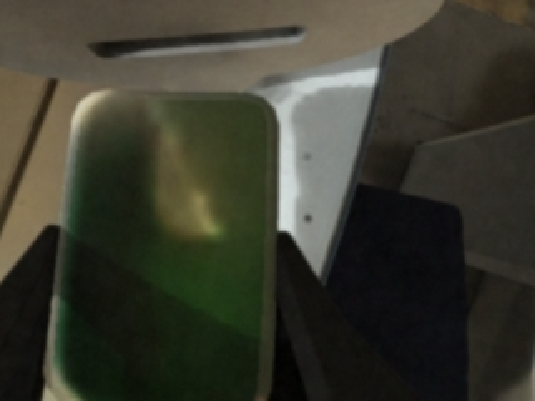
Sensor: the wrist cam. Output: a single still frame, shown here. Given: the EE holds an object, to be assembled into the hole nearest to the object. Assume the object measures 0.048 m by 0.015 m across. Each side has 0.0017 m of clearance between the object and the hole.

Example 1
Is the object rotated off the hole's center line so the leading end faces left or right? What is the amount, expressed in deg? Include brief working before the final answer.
Leading end at (178, 97)
50 mm back along its center line: (163, 307)
If it were straight, that would be at (188, 303)
The difference has a component of 23.7 px left
At about 4.5 px/mm, that's 23.7 / 4.5 = 5.3 mm
Its tail end leans asin(5.3 / 50) = 6° that way, so its leading end points right
Answer: Right, 6 degrees
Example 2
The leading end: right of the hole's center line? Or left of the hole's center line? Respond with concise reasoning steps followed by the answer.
Leading end at (178, 97), hole at (197, 44)
Gap along the axis ≈ 11.7 mm
Pushed straight in, it lands at (175, 49)
Its miss has a component of 22.4 px left
Scale that way ≈ 4.16 px/mm
Offset = 22.4 / 4.16 = 5.4 mm
Answer: Left
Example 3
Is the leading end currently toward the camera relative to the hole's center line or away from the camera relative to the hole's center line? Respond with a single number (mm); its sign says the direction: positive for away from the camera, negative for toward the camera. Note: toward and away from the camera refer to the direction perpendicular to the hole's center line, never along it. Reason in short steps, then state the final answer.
Leading end at (178, 97), hole at (197, 44)
Gap along the axis ≈ 11.7 mm
Pushed straight in, it lands at (175, 49)
Its miss has a component of 4.1 px away from the camera
Scale that way ≈ 0.93 px/mm
Offset = 4.1 / 0.93 = 4.4 mm
Answer: 4.4
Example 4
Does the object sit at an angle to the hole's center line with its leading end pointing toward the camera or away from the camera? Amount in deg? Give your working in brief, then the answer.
If it were straight, the object would be seen about 82° from end-on
It's seen about 73° from end-on
Its tail end leans 82 - 73 = 9° toward the camera, so its leading end points away from the camera
Answer: Away, 9 degrees
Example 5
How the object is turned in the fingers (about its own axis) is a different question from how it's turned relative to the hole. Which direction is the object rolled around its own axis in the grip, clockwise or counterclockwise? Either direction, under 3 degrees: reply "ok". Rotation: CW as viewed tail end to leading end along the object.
Counterclockwise
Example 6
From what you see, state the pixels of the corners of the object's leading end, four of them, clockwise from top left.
(88, 85), (264, 88), (263, 105), (101, 102)
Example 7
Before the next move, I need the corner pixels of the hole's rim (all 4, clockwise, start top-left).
(82, 42), (309, 24), (301, 42), (100, 59)
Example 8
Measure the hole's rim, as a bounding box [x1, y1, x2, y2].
[82, 24, 309, 59]
